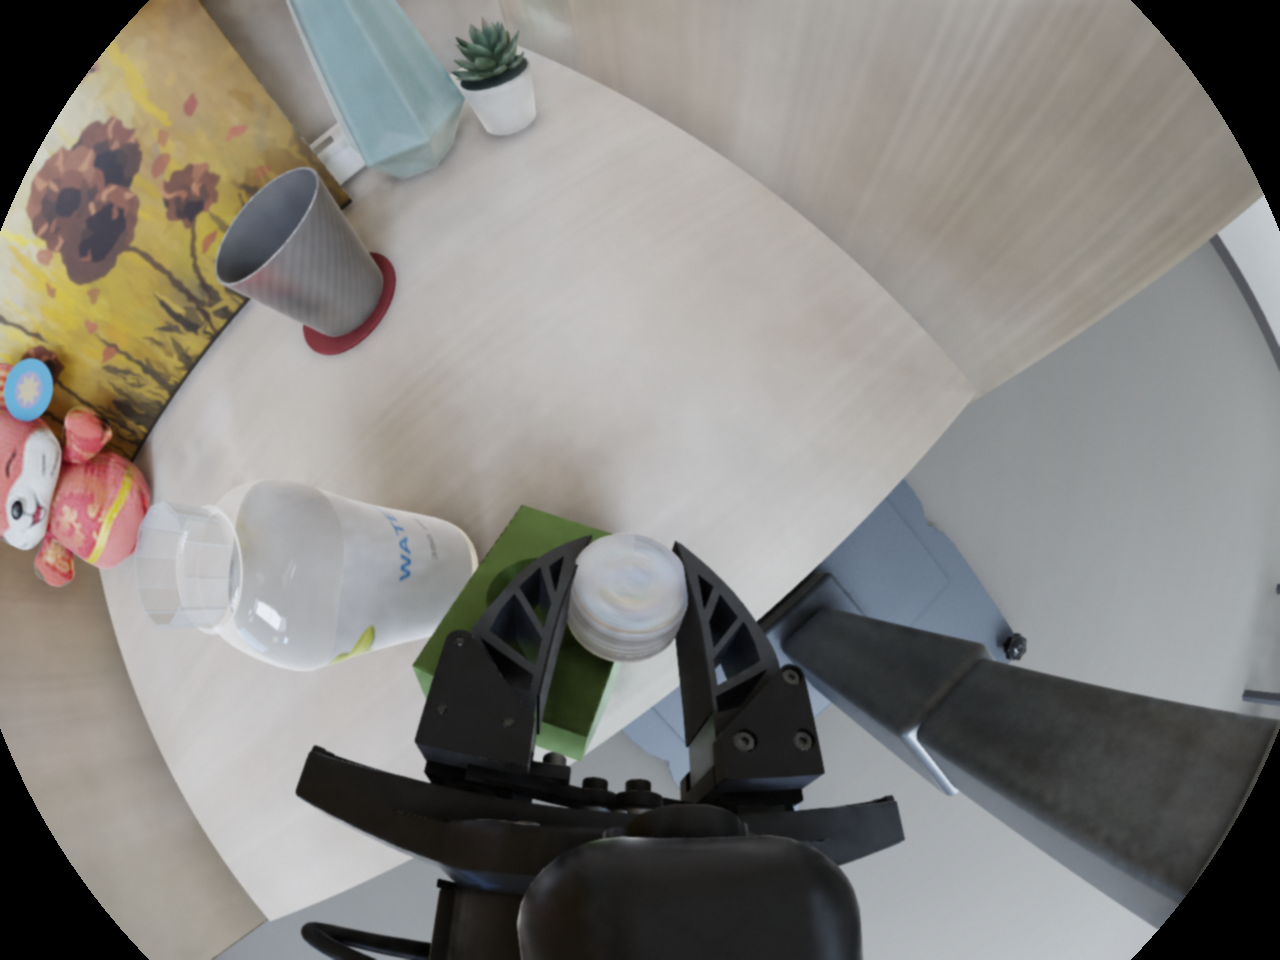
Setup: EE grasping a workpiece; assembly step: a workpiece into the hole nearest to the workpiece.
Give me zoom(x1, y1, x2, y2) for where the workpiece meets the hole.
zoom(360, 420, 840, 900)
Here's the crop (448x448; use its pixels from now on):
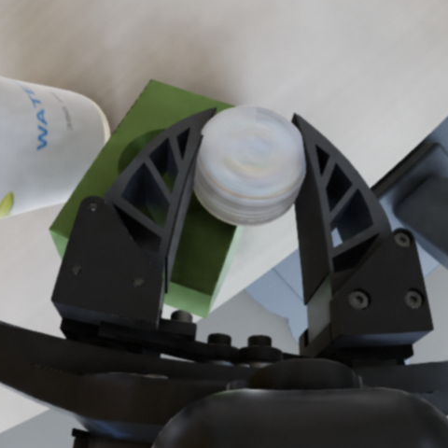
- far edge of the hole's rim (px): (181, 129)

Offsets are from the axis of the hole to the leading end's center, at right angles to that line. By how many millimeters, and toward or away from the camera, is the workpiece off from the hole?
7 mm toward the camera.

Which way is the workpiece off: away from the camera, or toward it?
toward
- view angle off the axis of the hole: 37°
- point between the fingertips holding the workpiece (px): (251, 122)
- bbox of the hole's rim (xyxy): [117, 128, 227, 215]

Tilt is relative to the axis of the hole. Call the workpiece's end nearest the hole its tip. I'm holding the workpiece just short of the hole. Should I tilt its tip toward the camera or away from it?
Toward the camera.

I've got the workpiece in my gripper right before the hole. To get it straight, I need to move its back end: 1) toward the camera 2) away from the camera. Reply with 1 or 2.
2
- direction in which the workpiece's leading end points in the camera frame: [-0.16, 0.67, 0.72]
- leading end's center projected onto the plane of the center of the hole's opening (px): (241, 193)
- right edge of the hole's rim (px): (227, 177)
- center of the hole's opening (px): (172, 168)
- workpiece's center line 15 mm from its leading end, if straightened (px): (252, 151)
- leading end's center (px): (245, 177)
